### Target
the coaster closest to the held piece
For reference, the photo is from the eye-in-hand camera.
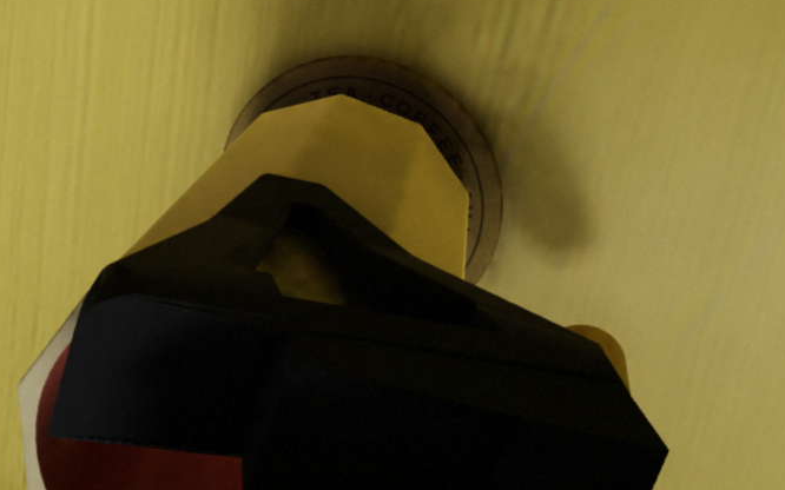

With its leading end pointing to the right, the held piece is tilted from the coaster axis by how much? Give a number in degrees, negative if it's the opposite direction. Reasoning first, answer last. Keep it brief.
Leading end at (340, 218)
50 mm back along its center line: (299, 309)
If it were straight, that would be at (286, 302)
The difference has a component of 12.6 px to the right
At about 3.88 px/mm, that's 12.6 / 3.88 = 3.2 mm
Its back end leans asin(3.2 / 50) = 4° that way, so its leading end points to the left
Final answer: -4
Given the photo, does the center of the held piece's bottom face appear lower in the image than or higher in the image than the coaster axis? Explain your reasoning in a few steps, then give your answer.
Leading end at (340, 218), coaster at (355, 200)
Gap along the axis ≈ 19.2 mm
Pushed straight on, it lands at (356, 194)
Its miss has a component of 6.6 px toward the top of the picture
Scale that way ≈ 2.82 px/mm
Offset = 6.6 / 2.82 = 2.3 mm
Final answer: higher
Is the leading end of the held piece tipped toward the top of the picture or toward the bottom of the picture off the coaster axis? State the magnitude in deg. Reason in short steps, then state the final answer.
Leading end at (340, 218)
50 mm back along its center line: (299, 309)
If it were straight, that would be at (286, 302)
The difference has a component of 5.7 px toward the bottom of the picture
At about 3.68 px/mm, that's 5.7 / 3.68 = 1.5 mm
Its back end leans asin(1.5 / 50) = 2° that way, so its leading end points toward the top of the picture
Final answer: 2° up
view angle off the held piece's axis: 29°
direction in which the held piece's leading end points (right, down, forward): [0.15, -0.23, 0.96]
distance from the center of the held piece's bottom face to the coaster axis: 2.4 mm
